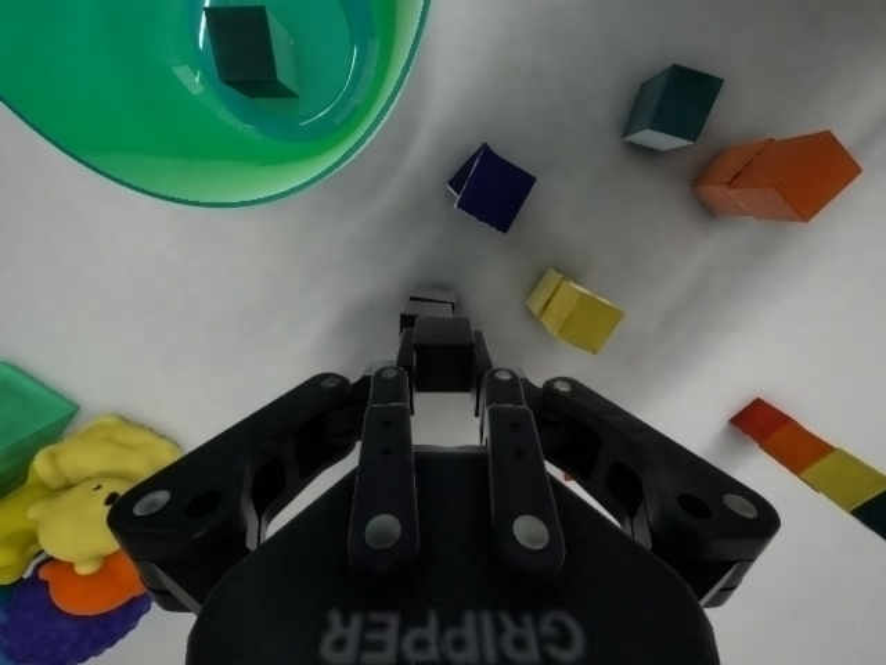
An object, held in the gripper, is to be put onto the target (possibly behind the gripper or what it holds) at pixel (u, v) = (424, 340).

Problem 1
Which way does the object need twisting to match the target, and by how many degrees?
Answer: Clockwise, 4°
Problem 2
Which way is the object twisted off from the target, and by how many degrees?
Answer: Counterclockwise, 4°
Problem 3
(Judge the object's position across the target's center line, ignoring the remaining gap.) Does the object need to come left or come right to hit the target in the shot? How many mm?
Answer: Left, 8.9 mm
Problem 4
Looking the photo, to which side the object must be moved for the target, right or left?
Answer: Left
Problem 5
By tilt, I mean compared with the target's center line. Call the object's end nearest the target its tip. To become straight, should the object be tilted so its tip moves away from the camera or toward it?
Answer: It should be tilted so its tip moves away from the camera.
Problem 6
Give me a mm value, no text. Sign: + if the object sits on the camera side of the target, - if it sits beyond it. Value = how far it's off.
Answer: 2.6
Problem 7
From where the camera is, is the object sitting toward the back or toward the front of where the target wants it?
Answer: front
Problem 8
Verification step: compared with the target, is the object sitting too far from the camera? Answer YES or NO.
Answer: NO
